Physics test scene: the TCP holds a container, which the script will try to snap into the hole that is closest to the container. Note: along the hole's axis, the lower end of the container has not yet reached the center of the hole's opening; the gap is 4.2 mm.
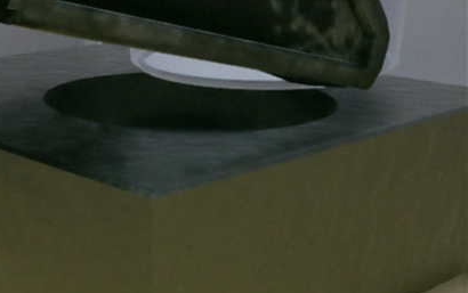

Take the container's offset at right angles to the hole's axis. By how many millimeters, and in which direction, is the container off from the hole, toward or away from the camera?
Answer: 16 mm away from the camera

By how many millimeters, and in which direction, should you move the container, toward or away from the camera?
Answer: 16 mm toward the camera

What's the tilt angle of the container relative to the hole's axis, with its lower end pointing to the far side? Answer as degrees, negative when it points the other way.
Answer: 1

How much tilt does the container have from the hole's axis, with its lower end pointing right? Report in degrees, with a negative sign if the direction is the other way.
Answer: 1
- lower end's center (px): (260, 64)
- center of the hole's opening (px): (186, 97)
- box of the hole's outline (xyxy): [43, 72, 337, 131]
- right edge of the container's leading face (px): (396, 64)
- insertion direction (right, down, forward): [0.01, 0.99, 0.16]
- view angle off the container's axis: 79°
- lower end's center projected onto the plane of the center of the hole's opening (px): (259, 84)
